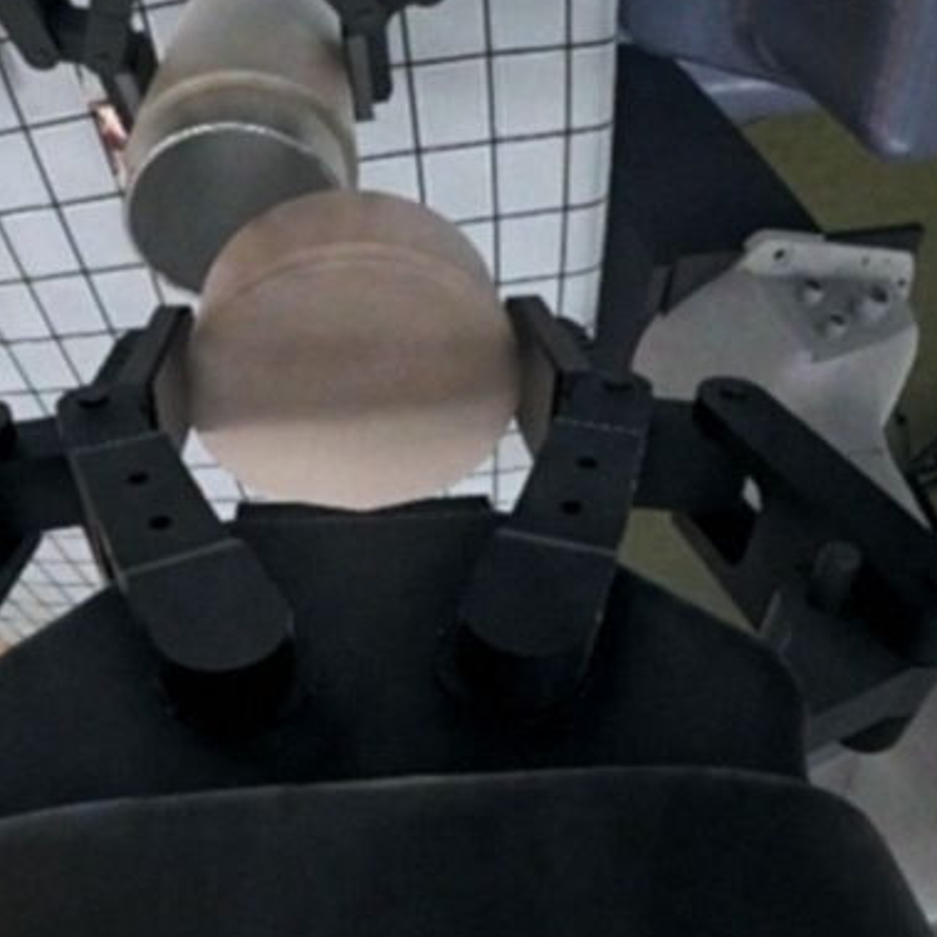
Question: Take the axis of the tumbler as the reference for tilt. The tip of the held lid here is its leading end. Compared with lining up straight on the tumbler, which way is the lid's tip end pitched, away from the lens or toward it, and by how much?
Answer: Away from the lens, 11°
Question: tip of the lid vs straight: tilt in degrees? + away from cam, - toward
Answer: +11°
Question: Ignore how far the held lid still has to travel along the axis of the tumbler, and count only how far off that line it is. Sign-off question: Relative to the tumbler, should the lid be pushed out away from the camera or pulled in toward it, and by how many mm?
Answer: In toward the camera, 1 mm
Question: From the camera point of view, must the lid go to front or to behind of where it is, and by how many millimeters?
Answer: To front, 1 mm
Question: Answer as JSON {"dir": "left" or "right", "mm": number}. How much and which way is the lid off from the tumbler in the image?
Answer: {"dir": "right", "mm": 27}
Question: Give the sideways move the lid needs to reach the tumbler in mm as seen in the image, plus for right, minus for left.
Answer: -27 mm
